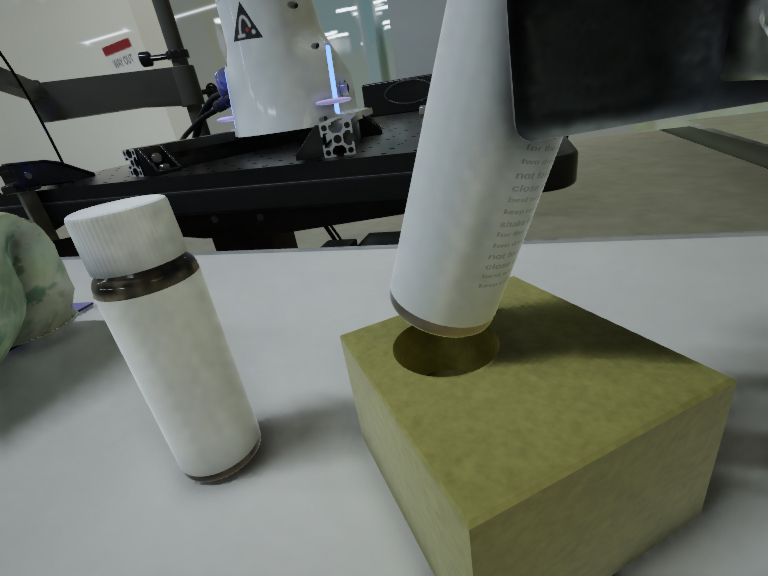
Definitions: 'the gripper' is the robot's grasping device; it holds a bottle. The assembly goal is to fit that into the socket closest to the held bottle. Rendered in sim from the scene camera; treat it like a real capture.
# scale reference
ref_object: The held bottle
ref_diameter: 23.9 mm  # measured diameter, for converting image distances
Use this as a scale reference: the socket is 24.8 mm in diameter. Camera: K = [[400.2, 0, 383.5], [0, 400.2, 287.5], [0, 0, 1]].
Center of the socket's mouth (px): (444, 343)
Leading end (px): (439, 307)
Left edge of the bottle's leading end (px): (388, 299)
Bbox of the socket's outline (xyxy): [392, 316, 499, 376]
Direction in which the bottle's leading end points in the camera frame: [-0.16, 0.83, 0.53]
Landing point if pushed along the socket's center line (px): (442, 342)
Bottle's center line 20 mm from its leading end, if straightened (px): (430, 222)
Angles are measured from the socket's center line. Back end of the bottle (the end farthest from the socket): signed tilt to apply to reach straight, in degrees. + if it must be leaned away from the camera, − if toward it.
6°
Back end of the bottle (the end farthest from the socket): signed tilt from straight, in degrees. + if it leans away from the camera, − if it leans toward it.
-6°
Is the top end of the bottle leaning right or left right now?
Right
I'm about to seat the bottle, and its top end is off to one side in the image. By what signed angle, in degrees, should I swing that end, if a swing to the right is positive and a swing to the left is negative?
-18°
